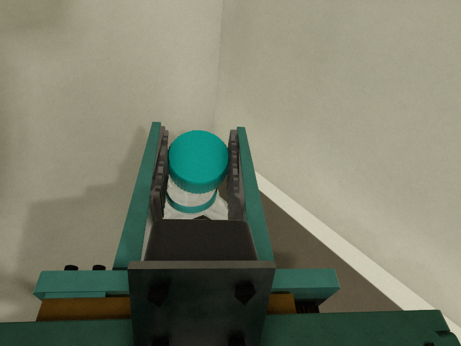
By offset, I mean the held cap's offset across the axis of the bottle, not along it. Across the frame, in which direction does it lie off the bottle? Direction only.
right
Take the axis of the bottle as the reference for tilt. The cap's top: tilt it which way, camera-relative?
Away from the camera.
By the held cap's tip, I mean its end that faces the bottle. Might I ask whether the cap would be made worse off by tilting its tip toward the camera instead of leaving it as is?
No
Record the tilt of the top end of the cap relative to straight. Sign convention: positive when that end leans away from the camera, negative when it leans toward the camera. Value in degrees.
-19°
